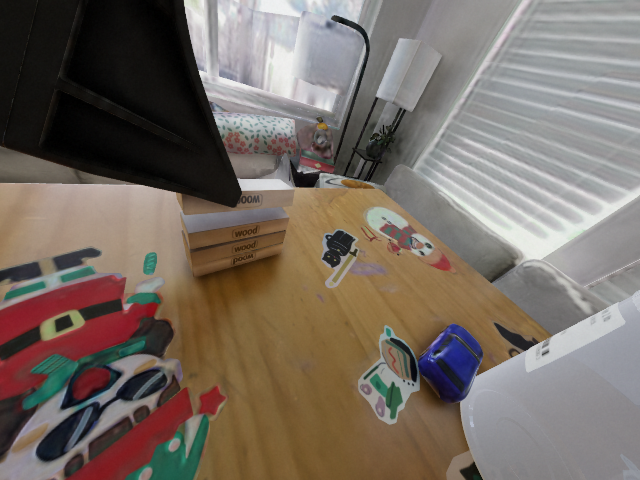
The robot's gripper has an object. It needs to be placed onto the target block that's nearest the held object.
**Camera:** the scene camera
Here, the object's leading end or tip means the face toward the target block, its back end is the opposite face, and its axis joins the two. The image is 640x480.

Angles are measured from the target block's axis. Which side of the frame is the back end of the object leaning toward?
Left

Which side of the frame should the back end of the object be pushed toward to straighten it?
Right

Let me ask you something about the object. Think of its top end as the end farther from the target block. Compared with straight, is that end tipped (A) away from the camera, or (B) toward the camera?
A

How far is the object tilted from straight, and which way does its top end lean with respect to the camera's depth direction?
11 degrees, top end away from the camera

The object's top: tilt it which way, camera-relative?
Toward the camera.
